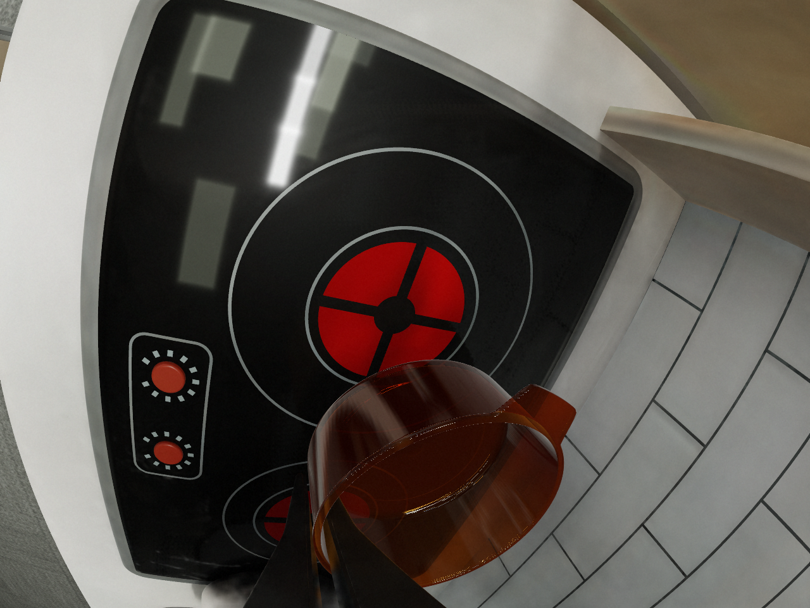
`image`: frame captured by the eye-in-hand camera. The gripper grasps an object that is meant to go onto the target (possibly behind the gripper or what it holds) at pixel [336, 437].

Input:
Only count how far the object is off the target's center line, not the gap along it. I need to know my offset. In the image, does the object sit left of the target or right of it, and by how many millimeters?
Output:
Right of it, 26 mm
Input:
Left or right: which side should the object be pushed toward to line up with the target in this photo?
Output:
left
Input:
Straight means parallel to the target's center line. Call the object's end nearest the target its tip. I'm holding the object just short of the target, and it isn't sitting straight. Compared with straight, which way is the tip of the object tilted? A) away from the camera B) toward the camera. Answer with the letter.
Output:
A
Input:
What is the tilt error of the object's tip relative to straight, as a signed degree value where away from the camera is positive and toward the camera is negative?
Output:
+5°
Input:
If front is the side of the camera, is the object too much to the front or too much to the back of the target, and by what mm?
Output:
Too much to the back, 6 mm.
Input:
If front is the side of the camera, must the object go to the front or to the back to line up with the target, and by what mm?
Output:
To the front, 6 mm.
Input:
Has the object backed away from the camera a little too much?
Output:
Yes
